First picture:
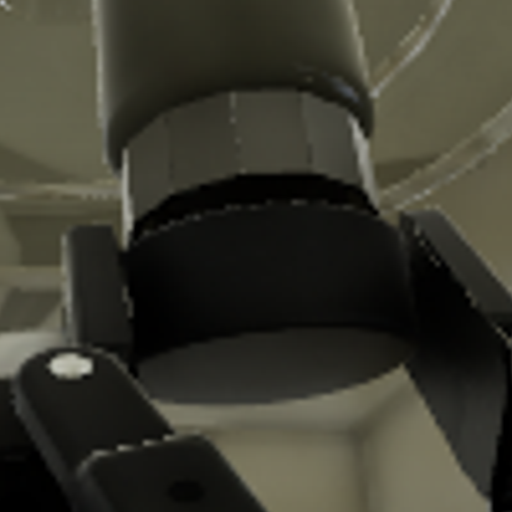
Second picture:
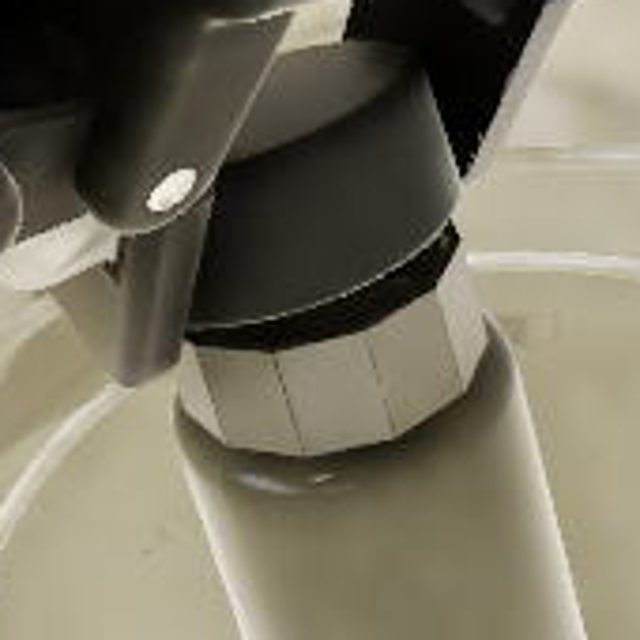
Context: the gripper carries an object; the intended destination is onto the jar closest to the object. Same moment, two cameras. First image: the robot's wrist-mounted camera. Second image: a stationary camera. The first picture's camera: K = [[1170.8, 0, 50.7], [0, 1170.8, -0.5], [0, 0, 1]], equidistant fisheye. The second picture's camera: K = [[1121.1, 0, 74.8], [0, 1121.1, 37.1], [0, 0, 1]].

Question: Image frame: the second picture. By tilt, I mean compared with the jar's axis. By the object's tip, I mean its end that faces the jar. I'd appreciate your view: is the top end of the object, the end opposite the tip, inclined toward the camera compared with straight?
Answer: No

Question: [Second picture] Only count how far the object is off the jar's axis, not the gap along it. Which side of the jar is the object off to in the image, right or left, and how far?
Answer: Left, 1 mm

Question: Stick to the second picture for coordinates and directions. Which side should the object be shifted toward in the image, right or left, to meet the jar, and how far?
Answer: Right, 1 mm

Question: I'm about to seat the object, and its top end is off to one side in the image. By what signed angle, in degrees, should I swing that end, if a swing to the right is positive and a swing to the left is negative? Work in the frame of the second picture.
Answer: 3°

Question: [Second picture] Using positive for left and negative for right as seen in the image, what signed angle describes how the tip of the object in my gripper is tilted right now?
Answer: -3°

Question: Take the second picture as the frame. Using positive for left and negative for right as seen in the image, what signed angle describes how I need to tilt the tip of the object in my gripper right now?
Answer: 3°
